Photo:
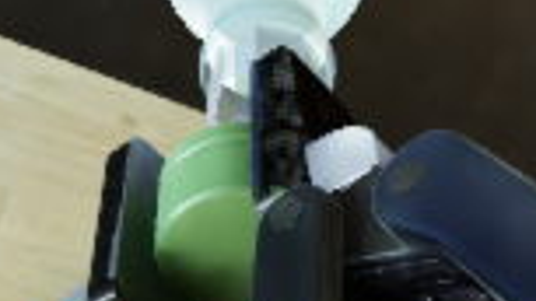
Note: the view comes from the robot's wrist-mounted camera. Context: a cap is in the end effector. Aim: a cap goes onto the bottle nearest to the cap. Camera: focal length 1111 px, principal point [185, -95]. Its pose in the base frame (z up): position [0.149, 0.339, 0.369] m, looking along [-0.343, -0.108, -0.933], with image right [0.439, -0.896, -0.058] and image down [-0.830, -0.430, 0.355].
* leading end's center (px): [242, 187]
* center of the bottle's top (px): [268, 111]
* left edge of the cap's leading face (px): [159, 187]
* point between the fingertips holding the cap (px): [229, 135]
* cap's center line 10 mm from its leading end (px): [242, 229]
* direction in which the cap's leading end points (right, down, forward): [0.04, -0.45, 0.89]
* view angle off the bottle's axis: 31.3 deg
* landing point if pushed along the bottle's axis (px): [242, 136]

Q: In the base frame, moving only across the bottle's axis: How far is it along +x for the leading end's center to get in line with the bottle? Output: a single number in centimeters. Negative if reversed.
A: 0.7

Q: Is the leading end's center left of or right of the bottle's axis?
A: left

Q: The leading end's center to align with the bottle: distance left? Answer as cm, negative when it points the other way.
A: -0.4

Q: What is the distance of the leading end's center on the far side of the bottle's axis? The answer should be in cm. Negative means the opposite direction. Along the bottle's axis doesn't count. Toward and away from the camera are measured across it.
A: 0.5

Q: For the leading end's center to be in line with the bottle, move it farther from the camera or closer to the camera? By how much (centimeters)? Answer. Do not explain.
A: 0.5 cm closer

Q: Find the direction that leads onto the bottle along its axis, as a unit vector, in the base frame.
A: [0.00, 0.00, -1.00]

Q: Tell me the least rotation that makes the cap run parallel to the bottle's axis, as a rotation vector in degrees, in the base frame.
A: [-3, 5, 0]

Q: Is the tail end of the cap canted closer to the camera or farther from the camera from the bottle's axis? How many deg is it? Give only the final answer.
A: 5.9 deg farther

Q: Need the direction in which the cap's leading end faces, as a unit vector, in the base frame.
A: [0.09, 0.06, -0.99]
